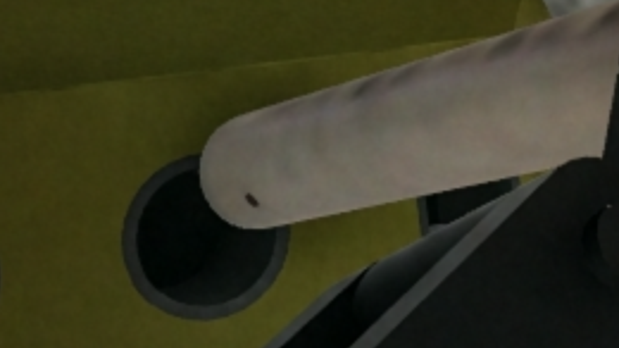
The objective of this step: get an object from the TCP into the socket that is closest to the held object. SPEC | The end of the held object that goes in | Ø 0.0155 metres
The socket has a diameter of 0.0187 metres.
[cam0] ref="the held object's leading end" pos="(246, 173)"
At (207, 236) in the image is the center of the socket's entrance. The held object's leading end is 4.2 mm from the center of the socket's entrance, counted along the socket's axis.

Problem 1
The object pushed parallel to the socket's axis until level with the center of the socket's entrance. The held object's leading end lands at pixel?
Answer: (239, 173)
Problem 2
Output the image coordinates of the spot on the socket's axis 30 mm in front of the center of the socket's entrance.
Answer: (256, 246)
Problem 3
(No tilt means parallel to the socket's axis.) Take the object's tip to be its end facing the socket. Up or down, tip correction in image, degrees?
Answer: Up 7°
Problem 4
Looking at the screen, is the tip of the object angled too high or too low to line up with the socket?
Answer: Too low
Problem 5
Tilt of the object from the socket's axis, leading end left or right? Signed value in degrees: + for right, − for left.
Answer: -15
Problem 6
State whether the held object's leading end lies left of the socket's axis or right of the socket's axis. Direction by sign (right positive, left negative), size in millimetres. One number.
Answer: 4.1
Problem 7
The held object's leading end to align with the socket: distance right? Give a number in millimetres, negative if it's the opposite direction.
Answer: -4.1
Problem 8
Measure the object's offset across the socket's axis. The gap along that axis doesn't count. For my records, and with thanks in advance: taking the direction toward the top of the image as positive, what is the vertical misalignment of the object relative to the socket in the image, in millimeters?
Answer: +8.5 mm
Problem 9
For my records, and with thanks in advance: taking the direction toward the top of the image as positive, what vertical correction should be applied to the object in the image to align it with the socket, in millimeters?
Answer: -8.5 mm
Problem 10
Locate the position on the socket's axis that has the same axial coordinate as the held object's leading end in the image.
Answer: (213, 237)
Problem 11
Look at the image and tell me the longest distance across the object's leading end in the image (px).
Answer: 110 px
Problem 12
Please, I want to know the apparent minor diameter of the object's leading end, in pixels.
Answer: 100 px
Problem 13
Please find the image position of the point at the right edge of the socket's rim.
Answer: (276, 235)
